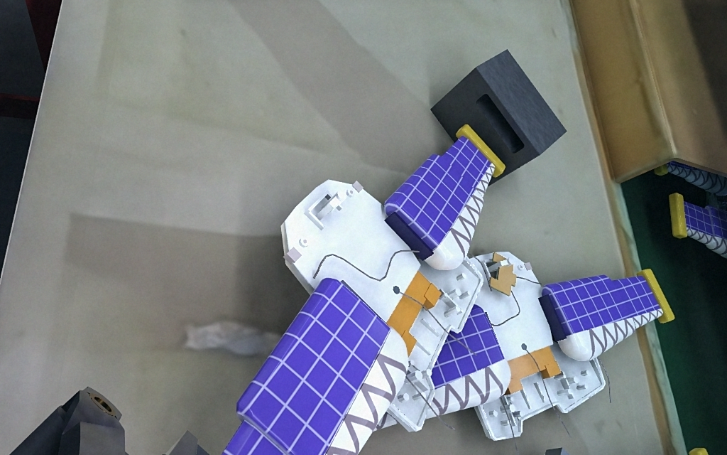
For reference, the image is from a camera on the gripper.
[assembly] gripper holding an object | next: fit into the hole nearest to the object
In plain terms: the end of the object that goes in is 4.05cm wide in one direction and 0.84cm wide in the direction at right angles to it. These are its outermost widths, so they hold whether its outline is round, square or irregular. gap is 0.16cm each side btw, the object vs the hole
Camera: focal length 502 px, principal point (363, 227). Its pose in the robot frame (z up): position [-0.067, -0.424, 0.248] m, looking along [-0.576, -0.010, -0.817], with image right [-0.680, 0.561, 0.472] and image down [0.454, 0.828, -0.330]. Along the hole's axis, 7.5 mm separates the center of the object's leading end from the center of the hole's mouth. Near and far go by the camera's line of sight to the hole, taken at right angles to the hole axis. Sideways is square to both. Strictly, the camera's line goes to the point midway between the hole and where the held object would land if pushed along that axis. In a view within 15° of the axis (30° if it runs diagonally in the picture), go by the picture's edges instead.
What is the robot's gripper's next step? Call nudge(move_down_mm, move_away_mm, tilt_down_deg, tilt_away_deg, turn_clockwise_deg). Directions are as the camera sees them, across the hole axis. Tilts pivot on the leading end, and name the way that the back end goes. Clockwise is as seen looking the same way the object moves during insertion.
nudge(-6.0, -16.8, -10, 12, 1)
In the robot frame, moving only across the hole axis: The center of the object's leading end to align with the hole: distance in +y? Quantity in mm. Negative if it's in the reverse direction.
-6
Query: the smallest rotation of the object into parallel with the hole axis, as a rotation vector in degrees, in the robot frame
[0, 12, -10]
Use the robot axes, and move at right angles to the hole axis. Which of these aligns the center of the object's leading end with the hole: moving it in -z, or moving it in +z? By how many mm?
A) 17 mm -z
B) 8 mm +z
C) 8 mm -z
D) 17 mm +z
D
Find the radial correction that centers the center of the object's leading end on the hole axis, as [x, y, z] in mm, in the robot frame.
[0.2, -6.3, 16.7]
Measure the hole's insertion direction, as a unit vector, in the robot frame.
[-1.00, -0.04, 0.00]
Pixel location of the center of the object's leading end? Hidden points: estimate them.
(482, 147)
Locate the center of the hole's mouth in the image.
(499, 123)
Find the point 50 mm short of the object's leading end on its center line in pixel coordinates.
(461, 182)
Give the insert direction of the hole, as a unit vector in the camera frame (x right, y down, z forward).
[0.66, -0.48, 0.58]
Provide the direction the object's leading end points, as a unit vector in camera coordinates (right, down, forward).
[0.43, -0.53, 0.73]
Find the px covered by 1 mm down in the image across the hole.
1.5
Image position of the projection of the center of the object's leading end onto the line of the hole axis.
(494, 128)
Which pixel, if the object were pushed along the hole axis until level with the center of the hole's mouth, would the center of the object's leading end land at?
(488, 143)
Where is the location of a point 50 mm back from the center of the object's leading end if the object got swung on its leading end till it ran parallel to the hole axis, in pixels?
(440, 179)
